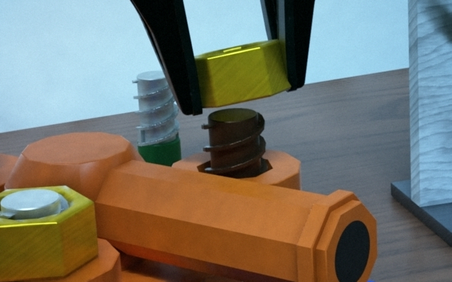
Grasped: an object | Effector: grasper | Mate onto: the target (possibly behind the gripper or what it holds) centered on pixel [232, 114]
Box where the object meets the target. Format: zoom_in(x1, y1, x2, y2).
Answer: zoom_in(180, 20, 330, 170)
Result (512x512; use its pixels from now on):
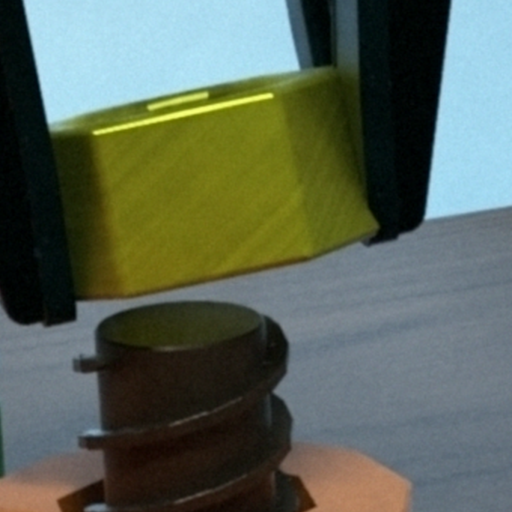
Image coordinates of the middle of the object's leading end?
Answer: (214, 267)
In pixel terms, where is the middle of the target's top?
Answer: (179, 322)
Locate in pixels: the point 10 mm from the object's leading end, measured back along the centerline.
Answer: (192, 162)
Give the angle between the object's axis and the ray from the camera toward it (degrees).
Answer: 85
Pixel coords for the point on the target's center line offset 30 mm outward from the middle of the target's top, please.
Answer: (161, 8)
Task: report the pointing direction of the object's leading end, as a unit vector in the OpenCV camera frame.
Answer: [0.21, 0.97, 0.12]
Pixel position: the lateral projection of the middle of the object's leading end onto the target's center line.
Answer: (176, 273)
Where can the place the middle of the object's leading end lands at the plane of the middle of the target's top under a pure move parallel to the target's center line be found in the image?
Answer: (216, 316)
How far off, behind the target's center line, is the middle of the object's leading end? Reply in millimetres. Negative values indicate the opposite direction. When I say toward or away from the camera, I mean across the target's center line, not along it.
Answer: +1.6
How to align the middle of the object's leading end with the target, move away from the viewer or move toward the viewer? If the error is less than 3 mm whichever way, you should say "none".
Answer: none
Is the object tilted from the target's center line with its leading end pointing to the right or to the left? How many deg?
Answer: 9° right
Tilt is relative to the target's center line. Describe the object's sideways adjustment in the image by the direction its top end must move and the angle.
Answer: Right, 9°
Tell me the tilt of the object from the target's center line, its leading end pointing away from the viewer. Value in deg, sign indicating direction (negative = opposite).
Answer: -10
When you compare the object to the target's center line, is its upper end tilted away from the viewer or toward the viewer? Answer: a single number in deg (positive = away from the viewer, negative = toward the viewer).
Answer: +10
